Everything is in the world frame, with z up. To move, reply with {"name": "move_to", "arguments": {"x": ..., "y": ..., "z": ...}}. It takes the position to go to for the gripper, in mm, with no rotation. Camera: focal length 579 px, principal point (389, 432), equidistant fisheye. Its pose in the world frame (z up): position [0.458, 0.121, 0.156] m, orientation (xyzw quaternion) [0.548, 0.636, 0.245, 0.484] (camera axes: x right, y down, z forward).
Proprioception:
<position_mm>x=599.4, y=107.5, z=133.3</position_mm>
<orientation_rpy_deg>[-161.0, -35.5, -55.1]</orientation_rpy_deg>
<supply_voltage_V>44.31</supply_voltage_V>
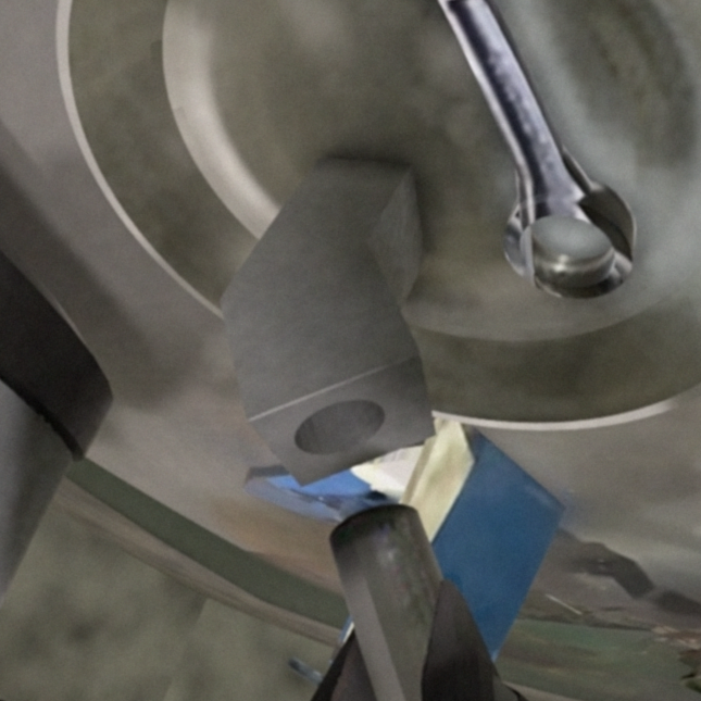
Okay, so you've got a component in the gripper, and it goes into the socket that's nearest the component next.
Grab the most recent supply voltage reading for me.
44.31 V

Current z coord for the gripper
133.3
